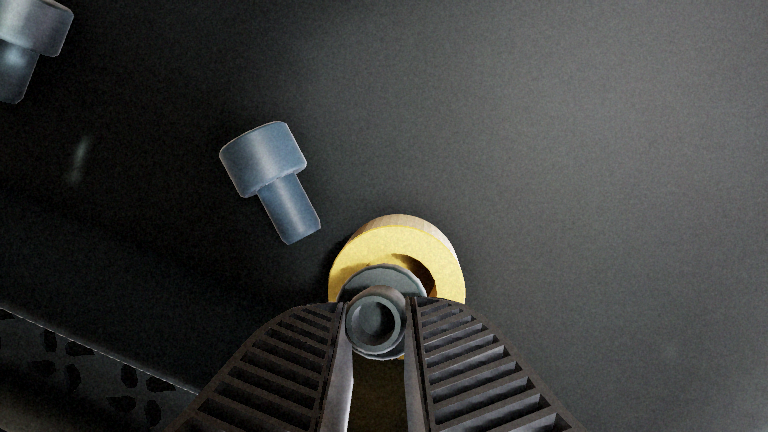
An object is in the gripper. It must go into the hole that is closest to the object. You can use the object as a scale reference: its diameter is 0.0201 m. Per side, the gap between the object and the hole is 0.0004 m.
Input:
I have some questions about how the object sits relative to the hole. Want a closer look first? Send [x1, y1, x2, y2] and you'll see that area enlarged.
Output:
[290, 220, 490, 420]
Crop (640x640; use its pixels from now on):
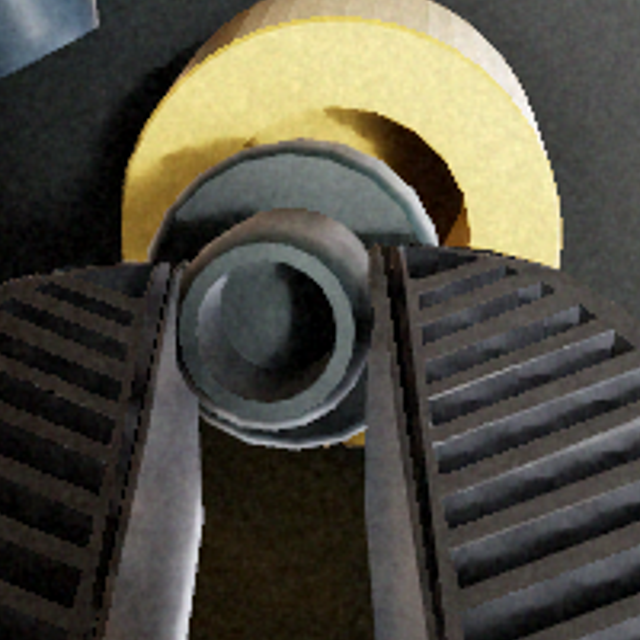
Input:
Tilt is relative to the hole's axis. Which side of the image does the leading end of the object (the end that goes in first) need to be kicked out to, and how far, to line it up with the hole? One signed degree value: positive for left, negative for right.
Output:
3°
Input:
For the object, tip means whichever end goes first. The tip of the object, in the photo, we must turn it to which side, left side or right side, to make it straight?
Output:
left
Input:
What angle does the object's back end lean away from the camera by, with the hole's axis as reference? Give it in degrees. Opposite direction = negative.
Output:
-11
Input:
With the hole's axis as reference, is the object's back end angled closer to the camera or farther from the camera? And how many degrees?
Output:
Closer, 11 degrees
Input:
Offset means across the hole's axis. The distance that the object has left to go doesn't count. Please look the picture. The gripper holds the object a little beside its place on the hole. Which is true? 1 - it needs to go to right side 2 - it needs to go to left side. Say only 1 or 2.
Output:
1
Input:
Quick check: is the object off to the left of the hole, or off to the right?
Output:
It's off to the left.
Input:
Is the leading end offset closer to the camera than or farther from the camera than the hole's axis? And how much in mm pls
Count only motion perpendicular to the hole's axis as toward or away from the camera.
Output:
Farther, 0.5 mm
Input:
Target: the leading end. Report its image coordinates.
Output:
[305, 274]
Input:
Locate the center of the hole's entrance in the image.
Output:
[337, 236]
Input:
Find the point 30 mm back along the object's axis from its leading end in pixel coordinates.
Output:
[267, 328]
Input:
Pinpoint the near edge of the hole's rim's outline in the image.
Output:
[360, 108]
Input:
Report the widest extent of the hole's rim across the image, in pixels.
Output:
266 px
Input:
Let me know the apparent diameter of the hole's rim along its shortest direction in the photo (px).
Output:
254 px
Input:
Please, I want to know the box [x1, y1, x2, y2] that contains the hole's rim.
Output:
[206, 107, 469, 363]
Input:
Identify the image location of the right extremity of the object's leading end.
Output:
[441, 300]
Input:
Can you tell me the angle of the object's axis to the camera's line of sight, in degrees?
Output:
7 degrees
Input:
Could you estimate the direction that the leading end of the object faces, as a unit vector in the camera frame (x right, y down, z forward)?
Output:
[0.07, 0.06, 1.00]
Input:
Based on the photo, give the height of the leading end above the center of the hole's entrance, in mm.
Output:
9.6 mm
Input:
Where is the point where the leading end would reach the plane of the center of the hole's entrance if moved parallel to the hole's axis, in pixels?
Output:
[313, 238]
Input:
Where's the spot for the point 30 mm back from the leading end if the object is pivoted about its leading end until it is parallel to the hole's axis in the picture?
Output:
[273, 431]
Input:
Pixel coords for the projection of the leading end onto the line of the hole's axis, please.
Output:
[332, 272]
